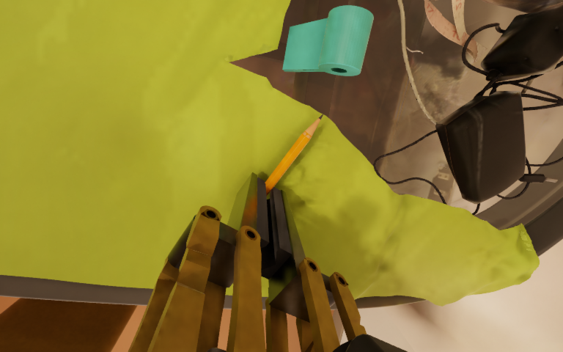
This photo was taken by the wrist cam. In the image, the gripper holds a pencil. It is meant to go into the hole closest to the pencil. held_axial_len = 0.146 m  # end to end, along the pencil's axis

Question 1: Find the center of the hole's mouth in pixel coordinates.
[338, 70]
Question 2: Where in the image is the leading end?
[323, 114]
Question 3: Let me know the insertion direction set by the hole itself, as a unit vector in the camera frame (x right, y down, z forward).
[0.18, -0.96, -0.22]
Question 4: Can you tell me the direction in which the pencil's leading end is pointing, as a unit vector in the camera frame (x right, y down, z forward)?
[0.59, -0.76, -0.28]
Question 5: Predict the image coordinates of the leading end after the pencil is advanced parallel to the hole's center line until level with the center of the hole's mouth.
[332, 70]
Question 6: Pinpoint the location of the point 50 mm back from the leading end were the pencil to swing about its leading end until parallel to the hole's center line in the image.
[307, 186]
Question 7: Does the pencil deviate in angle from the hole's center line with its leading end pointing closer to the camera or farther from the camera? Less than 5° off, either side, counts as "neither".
neither
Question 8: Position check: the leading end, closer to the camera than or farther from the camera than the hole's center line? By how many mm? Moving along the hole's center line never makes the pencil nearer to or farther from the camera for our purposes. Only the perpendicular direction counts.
Unclear from this view: probably between 3.0 mm closer and 7.0 mm farther. I'd look again from closer, or from another side.
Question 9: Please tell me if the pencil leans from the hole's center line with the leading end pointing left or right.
Right
